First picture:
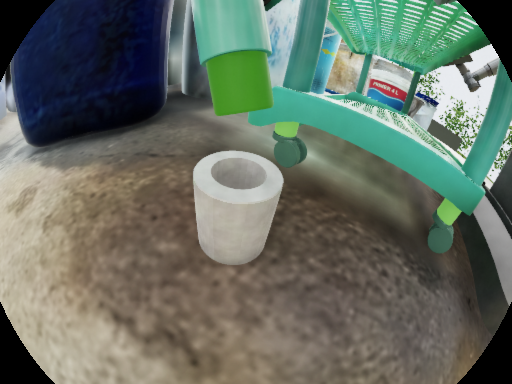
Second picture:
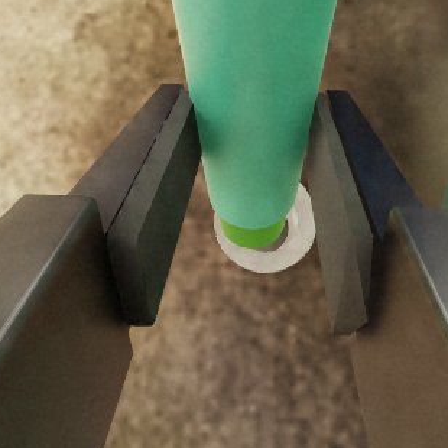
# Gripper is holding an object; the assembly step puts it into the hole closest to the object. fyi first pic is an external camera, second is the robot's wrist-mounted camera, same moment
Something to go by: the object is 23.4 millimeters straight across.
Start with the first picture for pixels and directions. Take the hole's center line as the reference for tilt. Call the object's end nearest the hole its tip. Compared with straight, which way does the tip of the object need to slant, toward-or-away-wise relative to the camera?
Away from the camera
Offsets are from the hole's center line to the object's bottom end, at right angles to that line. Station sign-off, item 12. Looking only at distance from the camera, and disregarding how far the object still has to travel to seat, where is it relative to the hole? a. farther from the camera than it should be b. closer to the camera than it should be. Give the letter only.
b
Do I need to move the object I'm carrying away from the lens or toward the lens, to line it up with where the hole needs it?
I need to move it away from the lens.
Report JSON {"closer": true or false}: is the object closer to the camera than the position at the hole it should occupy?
{"closer": true}
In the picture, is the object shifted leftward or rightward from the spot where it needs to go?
It's shifted leftward.
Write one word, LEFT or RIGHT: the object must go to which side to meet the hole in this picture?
RIGHT
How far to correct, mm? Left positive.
-0.8 mm
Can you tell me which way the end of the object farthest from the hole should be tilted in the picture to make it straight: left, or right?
Right
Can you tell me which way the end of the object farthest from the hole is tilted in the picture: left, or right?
Left
